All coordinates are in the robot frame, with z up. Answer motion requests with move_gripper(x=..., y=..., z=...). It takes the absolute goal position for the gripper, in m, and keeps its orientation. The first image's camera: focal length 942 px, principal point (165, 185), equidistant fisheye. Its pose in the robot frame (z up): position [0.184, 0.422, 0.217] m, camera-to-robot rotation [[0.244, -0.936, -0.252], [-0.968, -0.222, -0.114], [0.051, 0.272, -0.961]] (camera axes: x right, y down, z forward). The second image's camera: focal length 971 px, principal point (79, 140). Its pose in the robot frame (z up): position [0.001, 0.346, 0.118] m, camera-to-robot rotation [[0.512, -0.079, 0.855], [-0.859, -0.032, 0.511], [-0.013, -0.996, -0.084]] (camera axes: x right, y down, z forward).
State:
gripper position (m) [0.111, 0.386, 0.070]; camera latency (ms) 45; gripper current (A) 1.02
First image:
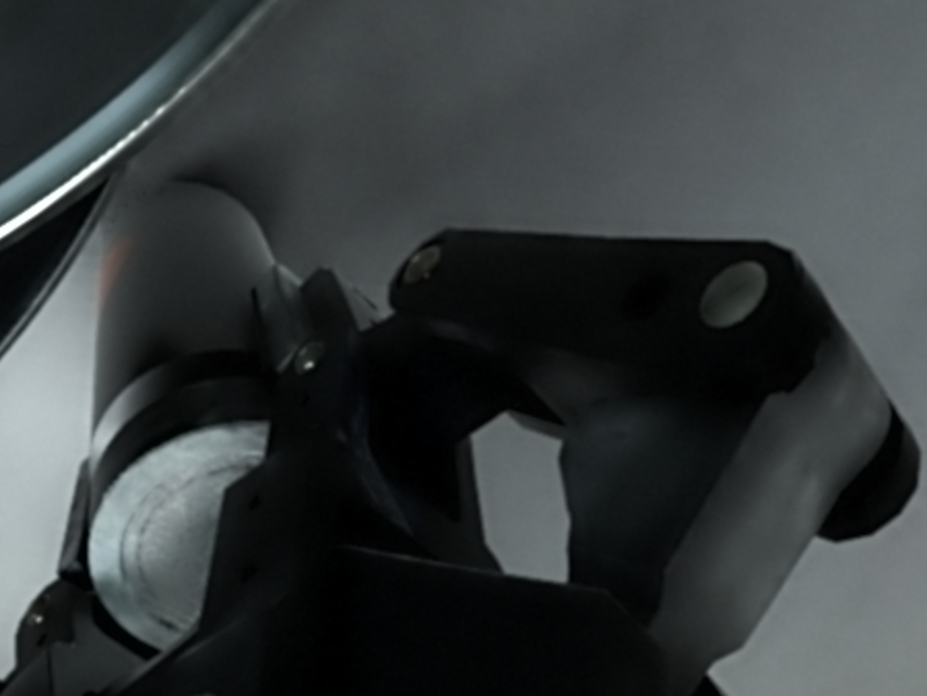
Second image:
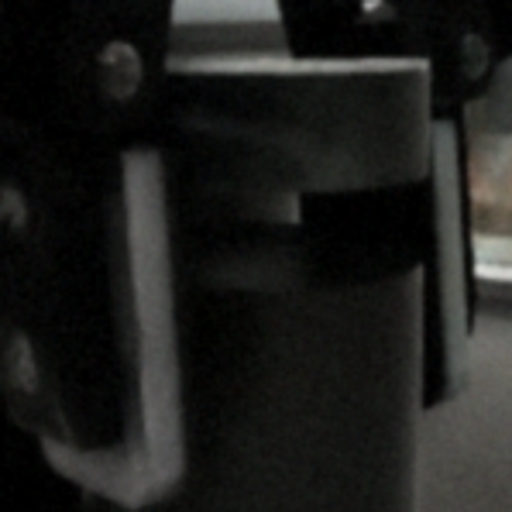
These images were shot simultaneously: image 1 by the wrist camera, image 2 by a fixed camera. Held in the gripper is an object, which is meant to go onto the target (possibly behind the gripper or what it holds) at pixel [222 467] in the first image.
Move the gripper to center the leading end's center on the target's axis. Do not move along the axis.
move_gripper(x=0.110, y=0.386, z=0.070)
